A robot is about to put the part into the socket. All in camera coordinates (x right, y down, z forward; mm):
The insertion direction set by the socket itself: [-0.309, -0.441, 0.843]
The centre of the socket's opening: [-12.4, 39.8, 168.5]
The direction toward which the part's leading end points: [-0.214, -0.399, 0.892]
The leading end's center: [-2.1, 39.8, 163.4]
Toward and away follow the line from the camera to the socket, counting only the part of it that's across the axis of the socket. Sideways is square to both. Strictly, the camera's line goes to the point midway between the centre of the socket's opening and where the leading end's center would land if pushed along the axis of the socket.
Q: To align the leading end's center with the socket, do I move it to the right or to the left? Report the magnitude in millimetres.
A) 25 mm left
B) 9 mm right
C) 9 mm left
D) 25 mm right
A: C

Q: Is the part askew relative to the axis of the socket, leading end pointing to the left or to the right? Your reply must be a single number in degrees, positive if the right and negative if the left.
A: 4.4

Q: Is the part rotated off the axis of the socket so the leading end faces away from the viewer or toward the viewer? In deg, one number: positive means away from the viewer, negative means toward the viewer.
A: 4.9
